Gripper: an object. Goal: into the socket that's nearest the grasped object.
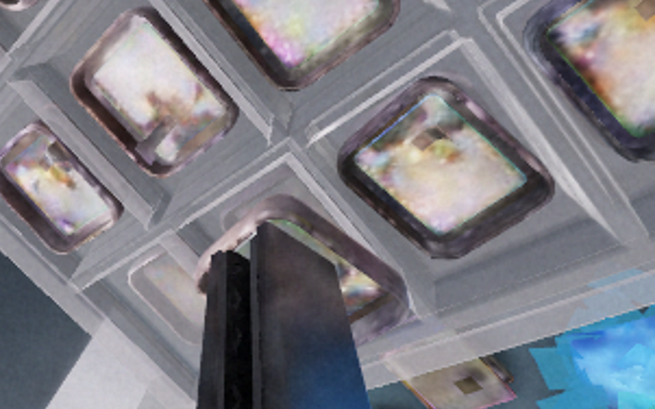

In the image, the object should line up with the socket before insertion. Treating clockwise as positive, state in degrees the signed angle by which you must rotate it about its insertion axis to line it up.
+10.6°

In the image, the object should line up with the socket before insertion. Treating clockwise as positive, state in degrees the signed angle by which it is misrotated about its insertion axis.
-10.6°

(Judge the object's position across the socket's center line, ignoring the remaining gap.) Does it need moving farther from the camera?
Yes.

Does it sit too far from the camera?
No.

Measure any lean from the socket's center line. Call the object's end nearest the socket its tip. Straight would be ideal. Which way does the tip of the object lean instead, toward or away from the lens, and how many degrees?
Toward the lens, 4.9°

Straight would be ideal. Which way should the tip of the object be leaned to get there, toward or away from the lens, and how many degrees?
Away from the lens, 4.9°

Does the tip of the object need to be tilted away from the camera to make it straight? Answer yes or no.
yes

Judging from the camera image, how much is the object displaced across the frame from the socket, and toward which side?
2.3 mm toward the right

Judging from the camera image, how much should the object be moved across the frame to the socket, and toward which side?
2.3 mm toward the left

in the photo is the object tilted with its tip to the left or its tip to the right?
left

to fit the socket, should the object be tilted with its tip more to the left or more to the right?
right

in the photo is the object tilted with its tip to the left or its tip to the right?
left
